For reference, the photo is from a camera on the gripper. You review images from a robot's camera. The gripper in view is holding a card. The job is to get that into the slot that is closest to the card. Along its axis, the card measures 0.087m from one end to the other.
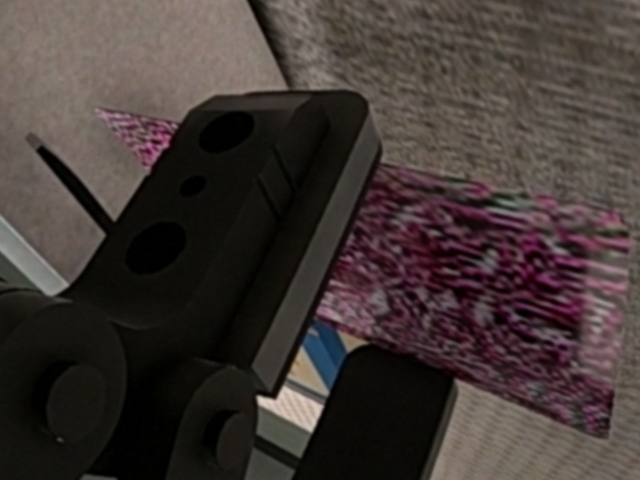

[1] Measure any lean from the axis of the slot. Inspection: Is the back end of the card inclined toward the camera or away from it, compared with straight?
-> The back end is inclined 4° toward the camera.
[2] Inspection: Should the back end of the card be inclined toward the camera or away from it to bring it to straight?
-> The back end should be inclined 4° away from the camera.
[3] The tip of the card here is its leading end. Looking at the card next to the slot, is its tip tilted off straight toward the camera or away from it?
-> Its tip is tilted off away from the camera.
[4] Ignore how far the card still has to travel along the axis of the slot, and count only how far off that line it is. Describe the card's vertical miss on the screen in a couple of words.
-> Too far up
